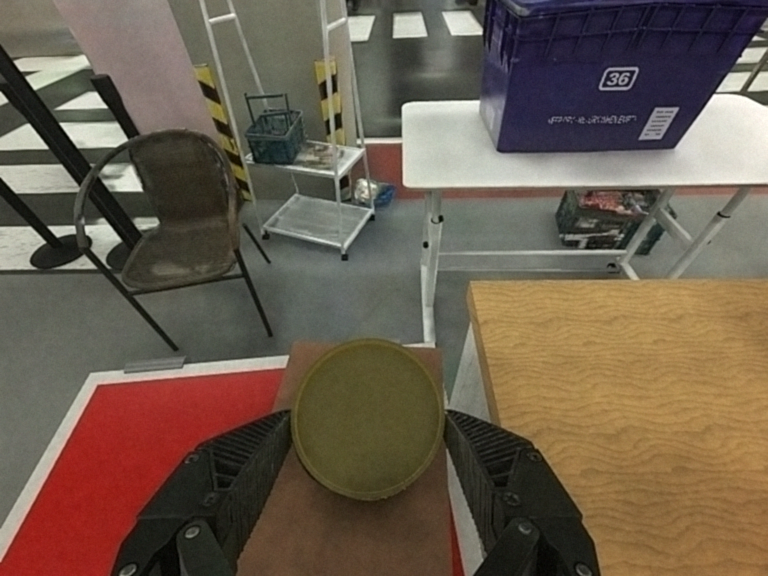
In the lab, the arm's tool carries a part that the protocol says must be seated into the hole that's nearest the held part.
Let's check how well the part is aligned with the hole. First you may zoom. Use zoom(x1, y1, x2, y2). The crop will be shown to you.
zoom(220, 276, 520, 576)
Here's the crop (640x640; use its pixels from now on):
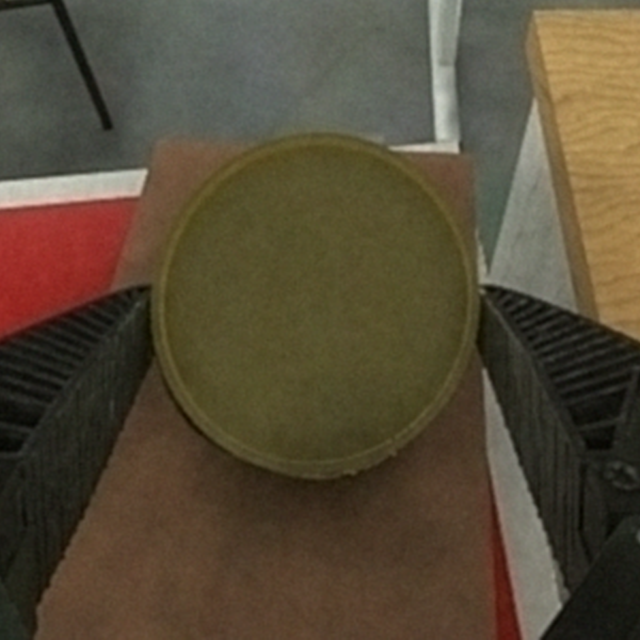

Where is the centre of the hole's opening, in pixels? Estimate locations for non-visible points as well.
(287, 311)

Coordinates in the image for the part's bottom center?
(322, 318)

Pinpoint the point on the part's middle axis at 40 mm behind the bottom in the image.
(315, 281)

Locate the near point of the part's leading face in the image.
(356, 473)

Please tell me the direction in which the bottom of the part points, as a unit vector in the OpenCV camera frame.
[0.00, 0.55, 0.83]

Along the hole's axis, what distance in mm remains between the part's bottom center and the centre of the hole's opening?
8 mm

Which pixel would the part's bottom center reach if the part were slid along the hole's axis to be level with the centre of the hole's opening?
(323, 328)

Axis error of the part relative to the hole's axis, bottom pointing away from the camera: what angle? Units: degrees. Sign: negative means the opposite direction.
10

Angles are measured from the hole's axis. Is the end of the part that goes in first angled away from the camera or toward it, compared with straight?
away

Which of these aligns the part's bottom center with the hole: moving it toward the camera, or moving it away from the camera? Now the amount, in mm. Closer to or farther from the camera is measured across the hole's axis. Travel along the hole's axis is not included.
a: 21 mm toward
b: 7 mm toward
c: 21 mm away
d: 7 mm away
d

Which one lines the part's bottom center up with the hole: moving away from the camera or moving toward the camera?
Away

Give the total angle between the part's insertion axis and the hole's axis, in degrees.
10°
